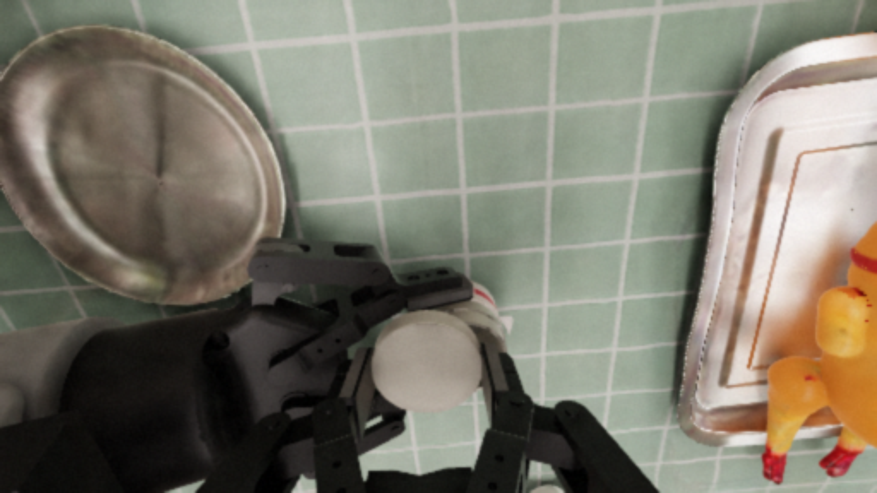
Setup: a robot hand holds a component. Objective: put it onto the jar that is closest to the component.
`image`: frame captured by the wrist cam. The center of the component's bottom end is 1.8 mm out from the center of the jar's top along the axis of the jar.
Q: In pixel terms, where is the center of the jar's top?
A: (463, 359)

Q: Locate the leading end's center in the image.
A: (427, 355)

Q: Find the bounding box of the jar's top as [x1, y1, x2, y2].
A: [418, 322, 507, 393]

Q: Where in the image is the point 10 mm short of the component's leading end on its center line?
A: (427, 369)

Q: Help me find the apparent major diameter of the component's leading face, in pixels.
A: 106 px

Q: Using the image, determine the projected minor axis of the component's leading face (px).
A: 87 px

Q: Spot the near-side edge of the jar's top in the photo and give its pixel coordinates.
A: (461, 321)

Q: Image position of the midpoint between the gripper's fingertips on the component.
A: (427, 365)

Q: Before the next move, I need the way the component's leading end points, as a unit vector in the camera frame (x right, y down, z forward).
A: [-0.01, -0.36, 0.93]

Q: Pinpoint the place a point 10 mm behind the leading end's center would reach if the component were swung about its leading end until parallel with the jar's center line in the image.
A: (427, 369)

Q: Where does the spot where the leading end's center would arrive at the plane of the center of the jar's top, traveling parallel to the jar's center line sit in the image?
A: (427, 353)

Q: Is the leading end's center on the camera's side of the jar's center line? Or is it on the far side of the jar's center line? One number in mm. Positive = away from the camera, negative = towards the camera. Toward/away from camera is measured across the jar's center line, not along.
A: -5.3

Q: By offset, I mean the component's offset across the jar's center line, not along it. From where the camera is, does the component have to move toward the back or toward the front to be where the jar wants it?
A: back

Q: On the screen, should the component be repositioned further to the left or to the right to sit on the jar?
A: It should be repositioned further to the right.

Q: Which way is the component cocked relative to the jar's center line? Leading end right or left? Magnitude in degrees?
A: Right, 1 degree
